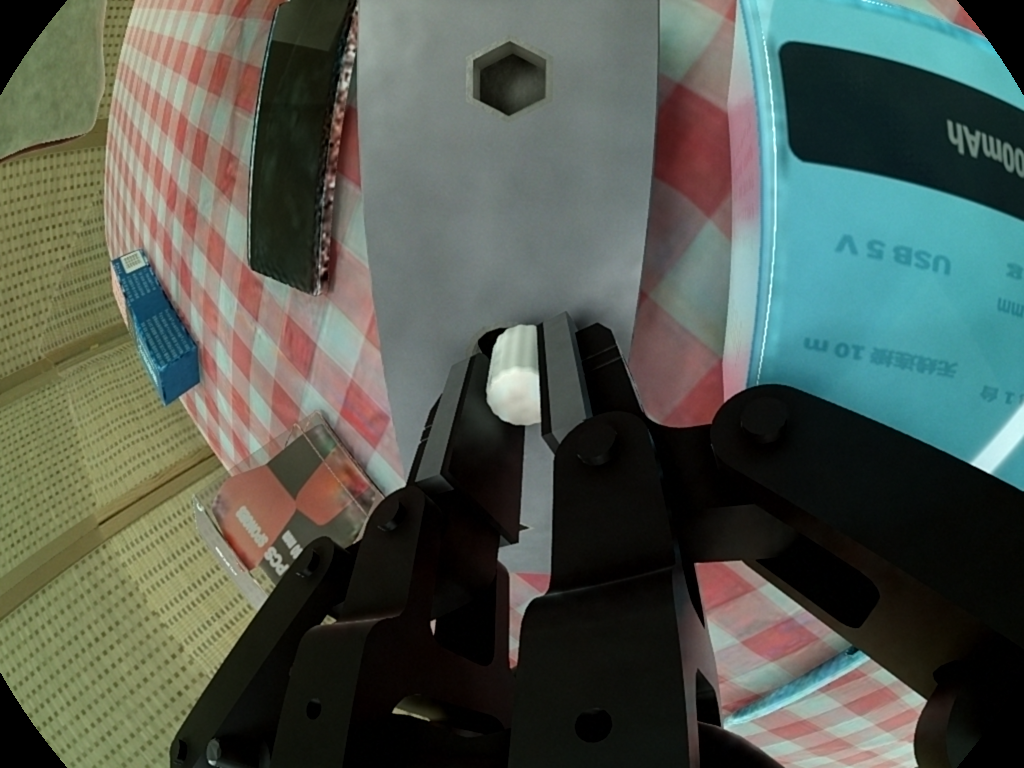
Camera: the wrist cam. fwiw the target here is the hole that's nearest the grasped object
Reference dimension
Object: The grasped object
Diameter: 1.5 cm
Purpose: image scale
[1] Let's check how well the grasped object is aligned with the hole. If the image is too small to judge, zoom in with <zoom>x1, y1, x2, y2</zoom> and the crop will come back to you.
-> <zoom>430, 210, 650, 430</zoom>
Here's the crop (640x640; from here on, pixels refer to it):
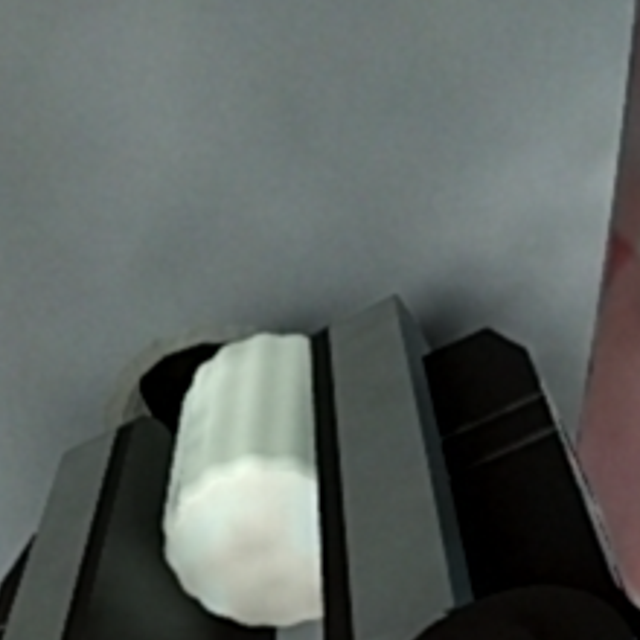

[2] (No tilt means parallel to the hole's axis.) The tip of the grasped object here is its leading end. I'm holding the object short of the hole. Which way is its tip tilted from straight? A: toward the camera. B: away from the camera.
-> A

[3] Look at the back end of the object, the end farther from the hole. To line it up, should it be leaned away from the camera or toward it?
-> Toward it

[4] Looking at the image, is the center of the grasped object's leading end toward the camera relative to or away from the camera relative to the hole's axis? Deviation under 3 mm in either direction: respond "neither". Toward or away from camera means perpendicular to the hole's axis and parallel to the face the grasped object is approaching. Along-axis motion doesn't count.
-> Toward

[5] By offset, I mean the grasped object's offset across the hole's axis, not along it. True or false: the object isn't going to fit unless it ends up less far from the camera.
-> False
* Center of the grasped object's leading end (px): [278, 412]
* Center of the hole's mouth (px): [222, 434]
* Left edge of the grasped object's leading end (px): [185, 403]
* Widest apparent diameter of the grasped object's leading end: 186 px
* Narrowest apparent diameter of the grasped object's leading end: 159 px
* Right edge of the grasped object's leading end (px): [371, 422]
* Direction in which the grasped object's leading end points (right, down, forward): [0.06, -0.57, 0.82]
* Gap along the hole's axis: 2.6 mm
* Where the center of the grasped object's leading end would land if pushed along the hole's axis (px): [279, 398]
